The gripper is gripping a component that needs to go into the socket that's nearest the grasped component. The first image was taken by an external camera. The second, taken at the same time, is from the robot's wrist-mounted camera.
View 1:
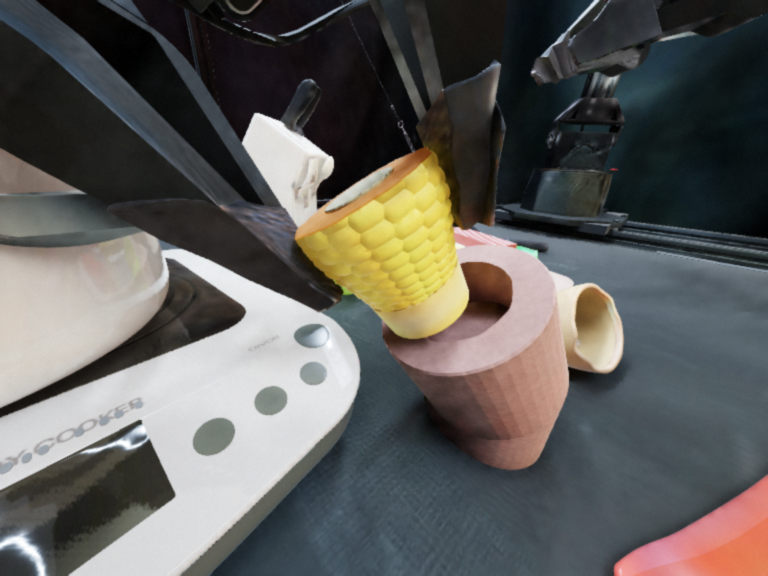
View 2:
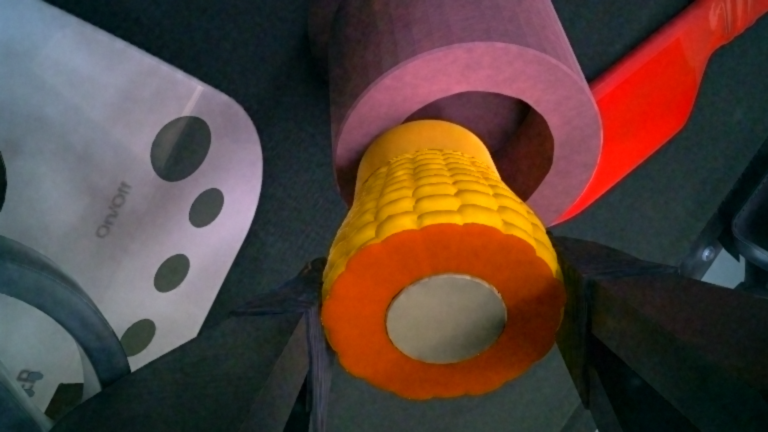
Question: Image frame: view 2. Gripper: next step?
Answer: Tilt the component's rear end 6° away from the camera, pivoting on its leading end. Move the component 8.7 mm right. Then guide it straight in.
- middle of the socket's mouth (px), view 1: [455, 297]
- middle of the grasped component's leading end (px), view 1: [427, 306]
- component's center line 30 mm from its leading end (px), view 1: [378, 223]
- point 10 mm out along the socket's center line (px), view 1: [444, 273]
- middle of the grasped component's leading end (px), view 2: [425, 177]
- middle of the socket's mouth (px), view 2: [468, 162]
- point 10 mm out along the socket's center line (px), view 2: [476, 196]
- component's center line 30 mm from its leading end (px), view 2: [440, 280]
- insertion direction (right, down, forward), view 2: [-0.07, -0.67, 0.74]
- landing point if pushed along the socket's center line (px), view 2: [423, 169]
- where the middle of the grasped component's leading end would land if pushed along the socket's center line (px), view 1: [430, 311]

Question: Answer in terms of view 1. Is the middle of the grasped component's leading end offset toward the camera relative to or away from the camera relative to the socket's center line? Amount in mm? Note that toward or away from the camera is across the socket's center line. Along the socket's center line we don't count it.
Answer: toward, 0.8 mm
